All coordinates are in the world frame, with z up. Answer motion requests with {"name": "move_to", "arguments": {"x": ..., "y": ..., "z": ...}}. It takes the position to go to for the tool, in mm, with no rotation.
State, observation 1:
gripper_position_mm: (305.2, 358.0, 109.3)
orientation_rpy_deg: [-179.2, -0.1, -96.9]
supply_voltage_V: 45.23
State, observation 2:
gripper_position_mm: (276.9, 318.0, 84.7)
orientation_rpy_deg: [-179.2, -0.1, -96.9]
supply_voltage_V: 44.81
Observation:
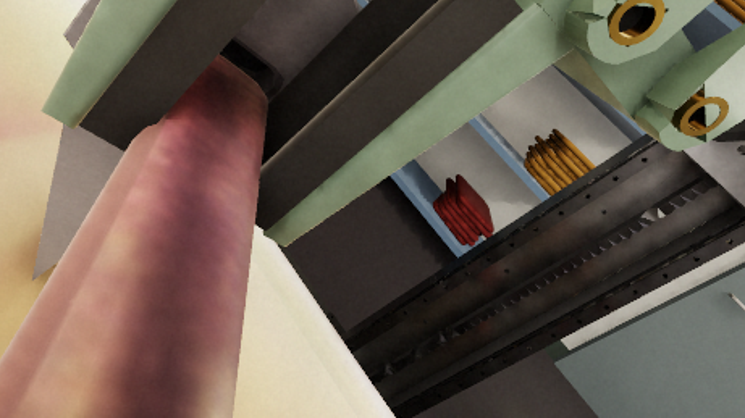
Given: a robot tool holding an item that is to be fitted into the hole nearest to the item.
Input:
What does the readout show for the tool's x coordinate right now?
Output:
276.9 mm
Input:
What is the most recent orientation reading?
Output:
[-179.2, -0.1, -96.9]
